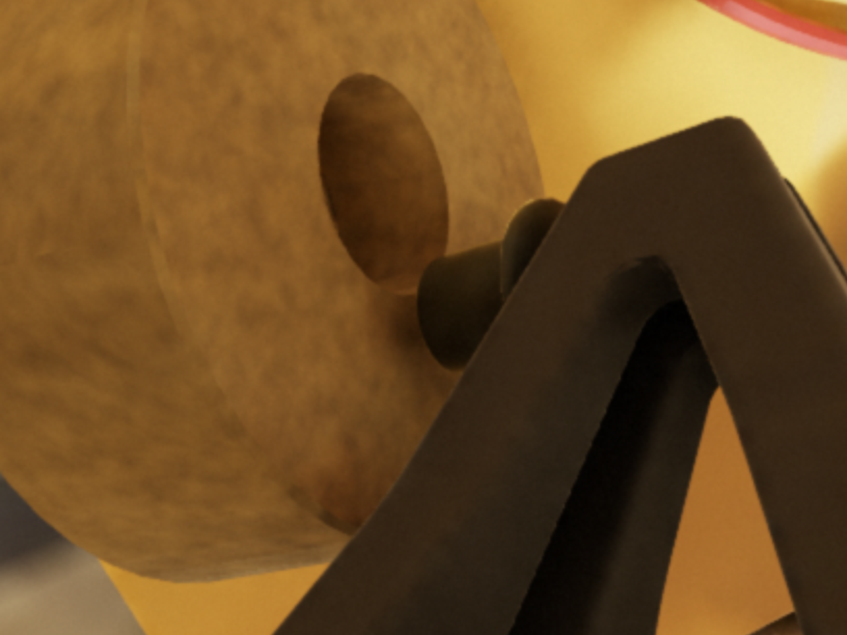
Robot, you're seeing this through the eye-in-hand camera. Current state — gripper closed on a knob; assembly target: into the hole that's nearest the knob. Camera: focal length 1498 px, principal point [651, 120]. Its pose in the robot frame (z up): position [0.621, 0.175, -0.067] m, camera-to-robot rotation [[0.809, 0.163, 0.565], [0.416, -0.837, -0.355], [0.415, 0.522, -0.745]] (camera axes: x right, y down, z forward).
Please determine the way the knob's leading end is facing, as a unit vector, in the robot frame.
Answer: [-0.42, -0.72, -0.56]

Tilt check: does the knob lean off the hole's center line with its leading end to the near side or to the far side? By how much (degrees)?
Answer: Far side, 4.8 deg

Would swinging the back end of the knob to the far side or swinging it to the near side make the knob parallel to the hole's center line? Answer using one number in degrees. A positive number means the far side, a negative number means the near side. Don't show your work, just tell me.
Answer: 4.8

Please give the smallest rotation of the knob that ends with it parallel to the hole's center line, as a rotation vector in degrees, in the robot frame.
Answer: [-1, 3, -3]

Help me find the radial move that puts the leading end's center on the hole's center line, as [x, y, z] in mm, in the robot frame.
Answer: [-3.6, 8.6, -8.4]

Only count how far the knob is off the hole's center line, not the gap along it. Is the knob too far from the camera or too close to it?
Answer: Too close to the camera, by 0.6 mm.

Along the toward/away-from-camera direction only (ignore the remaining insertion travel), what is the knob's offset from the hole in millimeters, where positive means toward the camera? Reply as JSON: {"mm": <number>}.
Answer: {"mm": 0.6}
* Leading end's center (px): [450, 315]
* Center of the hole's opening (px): [387, 183]
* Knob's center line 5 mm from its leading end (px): [498, 304]
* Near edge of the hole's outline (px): [323, 193]
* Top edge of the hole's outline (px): [361, 72]
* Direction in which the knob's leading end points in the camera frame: [-0.87, 0.24, 0.44]
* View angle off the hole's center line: 58.6 deg
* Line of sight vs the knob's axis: 55.0 deg
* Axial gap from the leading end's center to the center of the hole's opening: 3.4 mm
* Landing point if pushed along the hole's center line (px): [417, 323]
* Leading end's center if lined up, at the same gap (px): [420, 174]
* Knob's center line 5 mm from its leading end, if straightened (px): [500, 304]
